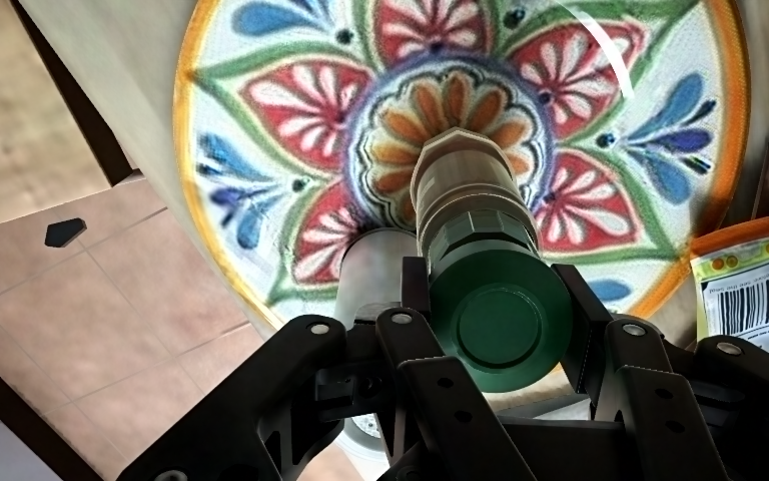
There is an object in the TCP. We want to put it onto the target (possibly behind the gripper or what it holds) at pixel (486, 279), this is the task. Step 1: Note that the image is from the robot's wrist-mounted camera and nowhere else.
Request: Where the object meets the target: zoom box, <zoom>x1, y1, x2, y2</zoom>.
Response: <zoom>380, 180, 580, 380</zoom>
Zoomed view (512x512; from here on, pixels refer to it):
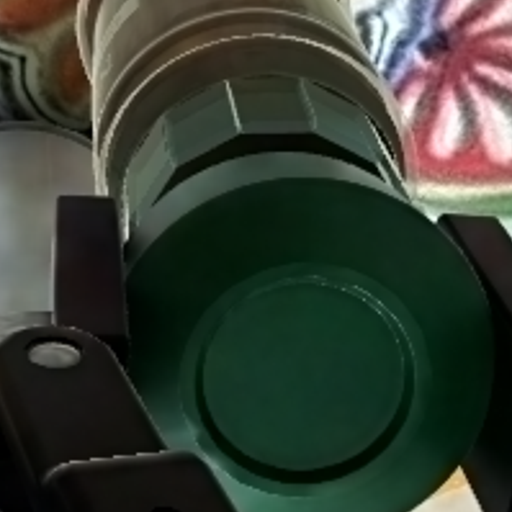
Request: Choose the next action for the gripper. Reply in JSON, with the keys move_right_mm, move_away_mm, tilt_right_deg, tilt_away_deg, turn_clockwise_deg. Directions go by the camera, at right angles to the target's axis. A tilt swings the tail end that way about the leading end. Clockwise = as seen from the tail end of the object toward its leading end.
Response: {"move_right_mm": 1.4, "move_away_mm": -4.6, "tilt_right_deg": -4, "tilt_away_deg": 12, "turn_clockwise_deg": 0}
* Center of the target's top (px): x=272, y=254
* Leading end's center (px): x=278, y=321
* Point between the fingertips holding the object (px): x=261, y=272
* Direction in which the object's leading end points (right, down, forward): [0.04, -0.22, 0.97]
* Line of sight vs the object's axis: 21°
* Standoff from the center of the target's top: 0.71 cm
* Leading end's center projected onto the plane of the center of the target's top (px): x=270, y=289
